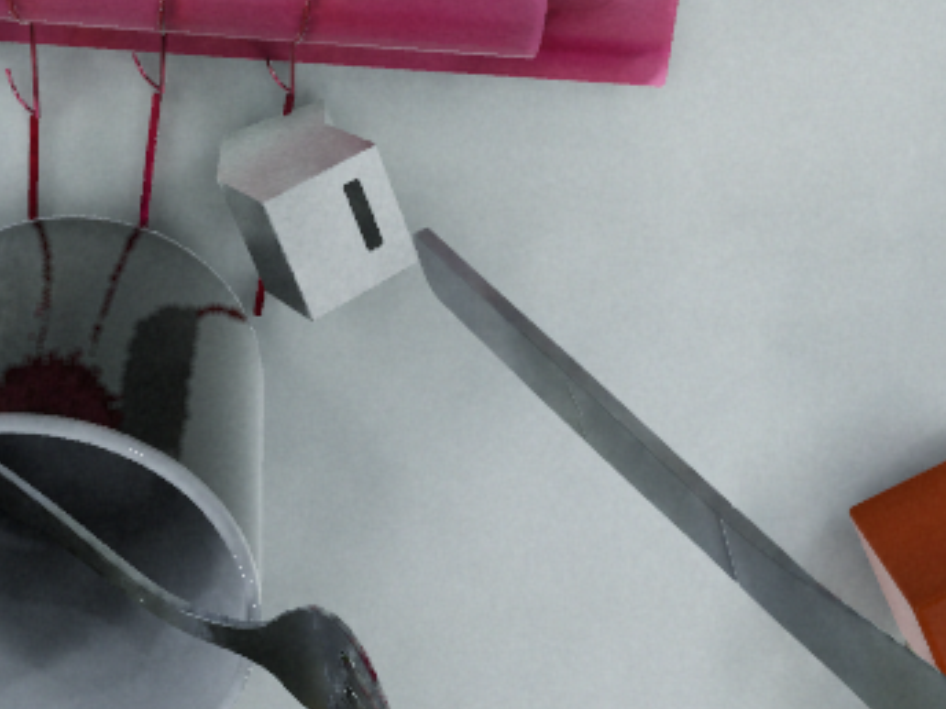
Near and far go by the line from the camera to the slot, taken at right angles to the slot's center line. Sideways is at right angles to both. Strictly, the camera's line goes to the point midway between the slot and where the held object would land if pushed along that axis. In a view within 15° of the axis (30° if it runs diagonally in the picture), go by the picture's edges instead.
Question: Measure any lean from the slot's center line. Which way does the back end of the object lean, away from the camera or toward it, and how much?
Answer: Toward the camera, 5 degrees.
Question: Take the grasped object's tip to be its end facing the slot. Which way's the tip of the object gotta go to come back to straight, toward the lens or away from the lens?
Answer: Toward
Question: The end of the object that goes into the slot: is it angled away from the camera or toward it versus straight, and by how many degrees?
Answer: Away from the camera, 5°
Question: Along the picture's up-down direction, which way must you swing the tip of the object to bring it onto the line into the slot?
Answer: Downward
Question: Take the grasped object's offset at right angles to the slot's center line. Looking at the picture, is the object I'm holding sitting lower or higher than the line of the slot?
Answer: lower
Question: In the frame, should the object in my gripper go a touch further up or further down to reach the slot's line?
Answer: up
